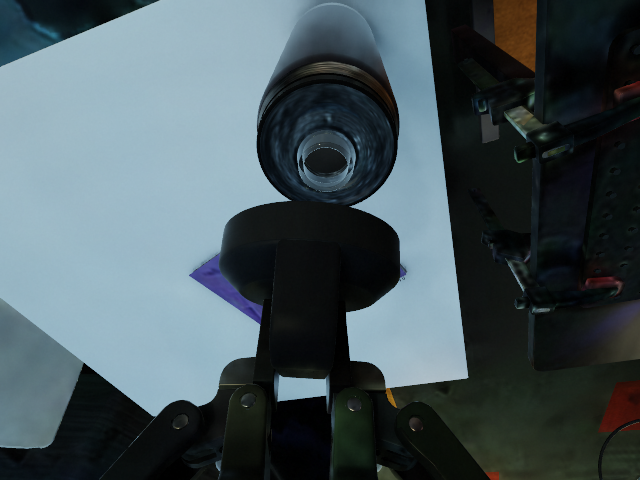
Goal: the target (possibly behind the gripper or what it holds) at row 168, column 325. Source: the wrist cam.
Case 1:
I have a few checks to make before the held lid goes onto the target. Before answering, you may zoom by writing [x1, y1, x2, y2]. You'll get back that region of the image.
[90, 70, 450, 430]
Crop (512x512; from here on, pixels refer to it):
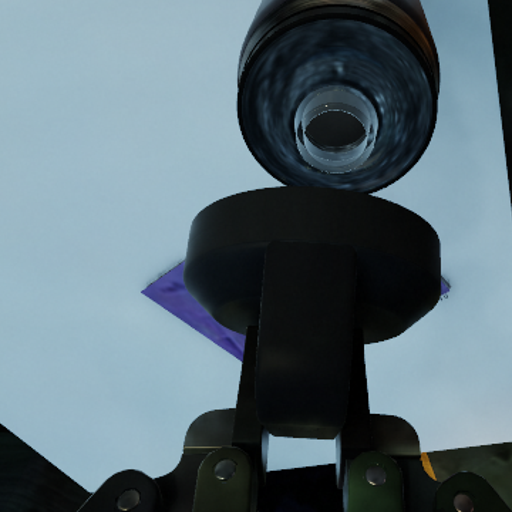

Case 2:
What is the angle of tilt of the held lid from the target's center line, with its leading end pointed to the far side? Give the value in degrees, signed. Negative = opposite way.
-26

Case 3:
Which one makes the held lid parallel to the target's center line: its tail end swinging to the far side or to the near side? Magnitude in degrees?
near side, 26°

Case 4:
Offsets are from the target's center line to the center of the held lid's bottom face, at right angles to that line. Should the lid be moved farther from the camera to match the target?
No

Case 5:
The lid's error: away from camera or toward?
Away from the camera.

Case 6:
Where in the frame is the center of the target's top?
x=335, y=140

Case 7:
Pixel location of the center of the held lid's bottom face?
x=315, y=247

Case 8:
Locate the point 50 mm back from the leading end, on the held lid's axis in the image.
x=303, y=418

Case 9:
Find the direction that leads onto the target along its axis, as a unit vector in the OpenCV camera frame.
[0.04, -0.64, 0.77]

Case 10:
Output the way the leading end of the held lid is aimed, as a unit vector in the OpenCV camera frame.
[0.05, -0.91, 0.41]

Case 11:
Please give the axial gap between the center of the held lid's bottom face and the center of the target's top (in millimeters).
44.0 mm

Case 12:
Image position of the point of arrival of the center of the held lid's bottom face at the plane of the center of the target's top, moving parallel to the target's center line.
x=321, y=171

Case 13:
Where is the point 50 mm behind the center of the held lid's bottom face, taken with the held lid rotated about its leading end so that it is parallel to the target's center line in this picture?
x=303, y=386
